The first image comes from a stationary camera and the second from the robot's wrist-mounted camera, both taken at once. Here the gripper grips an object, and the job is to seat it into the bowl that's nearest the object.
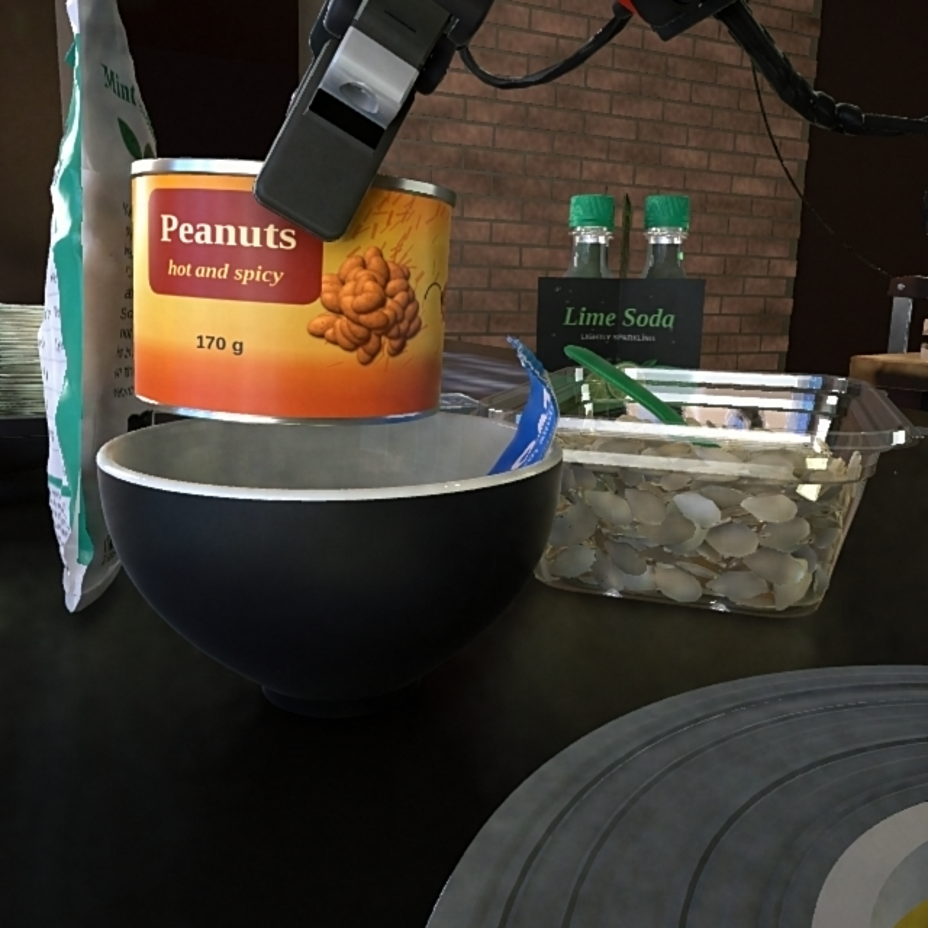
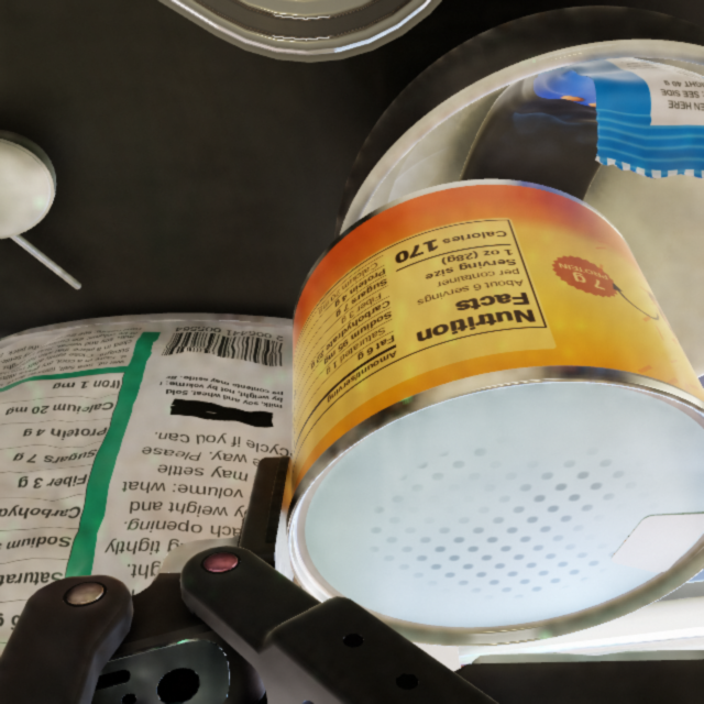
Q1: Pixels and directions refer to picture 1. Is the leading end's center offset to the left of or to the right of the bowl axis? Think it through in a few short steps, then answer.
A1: Leading end at (292,401), bowl at (338,439)
Gap along the axis ≈ 6.7 mm
Pushed straight in, it lands at (292,424)
Its miss has a component of 45.1 px left
Scale that way ≈ 3.72 px/mm
Offset = 45.1 / 3.72 = 12.1 mm
Answer: Left

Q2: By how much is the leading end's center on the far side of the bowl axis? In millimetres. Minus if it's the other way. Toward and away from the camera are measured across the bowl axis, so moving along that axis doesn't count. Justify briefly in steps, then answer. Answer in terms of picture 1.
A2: Picture 1: leading end at (292,401), bowl at (338,439)
Picture 2: leading end at (464,330), bowl at (573,278)
Let g be the gap along the axis, d the offset away from picture 1's camera, and s the offset to the right in picture 1
s ≈ -12.1 mm
In picture 1 it looks 11.0 mm out along the axis: 0.98 g + 0.18 d = 11.0
In picture 2 it looks -28.0 mm across the axis (right is positive): -0.86 d + 0.51 s = -28.0
Solving: g = 6.6 mm, d = 25.4 mm
Answer: 25.4

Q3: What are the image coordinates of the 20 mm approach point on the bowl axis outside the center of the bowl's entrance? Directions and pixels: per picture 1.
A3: (337,362)

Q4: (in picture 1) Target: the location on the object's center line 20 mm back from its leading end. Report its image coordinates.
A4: (294,330)

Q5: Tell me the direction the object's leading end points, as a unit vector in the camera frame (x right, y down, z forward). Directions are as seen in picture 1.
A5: [-0.07, 0.98, 0.20]

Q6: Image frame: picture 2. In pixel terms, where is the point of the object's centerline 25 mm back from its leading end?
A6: (482,405)

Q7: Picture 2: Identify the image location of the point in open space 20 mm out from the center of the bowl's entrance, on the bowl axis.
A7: (595,337)

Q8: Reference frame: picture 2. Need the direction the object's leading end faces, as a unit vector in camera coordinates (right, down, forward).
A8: [-0.05, -0.68, 0.73]

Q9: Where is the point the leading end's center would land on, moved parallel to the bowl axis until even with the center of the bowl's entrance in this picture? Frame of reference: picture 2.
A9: (461,311)

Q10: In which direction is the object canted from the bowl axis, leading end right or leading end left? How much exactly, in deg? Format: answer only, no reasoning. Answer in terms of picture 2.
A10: Left, 2 degrees

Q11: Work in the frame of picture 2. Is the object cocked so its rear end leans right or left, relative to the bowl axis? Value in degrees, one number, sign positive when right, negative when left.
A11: 2
